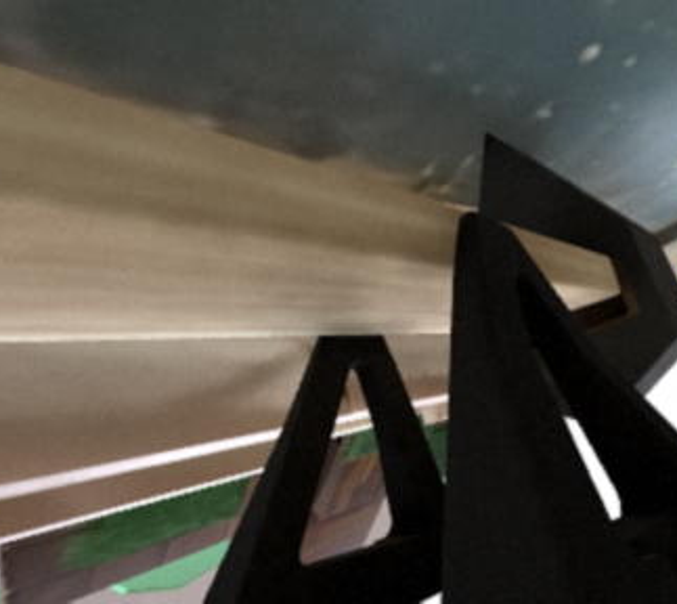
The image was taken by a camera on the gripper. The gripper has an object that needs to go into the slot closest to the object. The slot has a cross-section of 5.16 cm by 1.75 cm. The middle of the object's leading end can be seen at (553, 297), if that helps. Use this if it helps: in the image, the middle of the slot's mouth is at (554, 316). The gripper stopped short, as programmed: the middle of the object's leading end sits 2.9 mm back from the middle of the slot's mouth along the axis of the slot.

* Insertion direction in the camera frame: [0.67, 0.02, 0.74]
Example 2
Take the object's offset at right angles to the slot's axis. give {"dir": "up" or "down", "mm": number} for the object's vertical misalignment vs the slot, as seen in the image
{"dir": "up", "mm": 7.4}
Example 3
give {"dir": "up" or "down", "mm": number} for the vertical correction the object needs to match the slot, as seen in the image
{"dir": "down", "mm": 7.4}
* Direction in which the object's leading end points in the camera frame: [0.68, 0.04, 0.73]
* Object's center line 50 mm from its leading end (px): (471, 288)
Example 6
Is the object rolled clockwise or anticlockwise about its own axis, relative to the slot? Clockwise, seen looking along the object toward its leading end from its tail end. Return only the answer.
Clockwise
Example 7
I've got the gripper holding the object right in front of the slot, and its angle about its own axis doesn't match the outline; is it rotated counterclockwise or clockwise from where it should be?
It's rotated 4° clockwise from where it should be.
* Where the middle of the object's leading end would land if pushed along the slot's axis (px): (557, 297)
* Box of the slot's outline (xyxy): [495, 266, 629, 359]
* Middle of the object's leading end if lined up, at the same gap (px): (551, 317)
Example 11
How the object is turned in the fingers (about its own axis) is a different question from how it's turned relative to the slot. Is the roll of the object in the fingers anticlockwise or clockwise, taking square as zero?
Clockwise
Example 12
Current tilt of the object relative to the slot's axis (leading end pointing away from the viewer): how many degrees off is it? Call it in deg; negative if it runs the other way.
-1
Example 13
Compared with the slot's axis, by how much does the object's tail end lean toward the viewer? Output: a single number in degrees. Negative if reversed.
-1
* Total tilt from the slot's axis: 1 deg
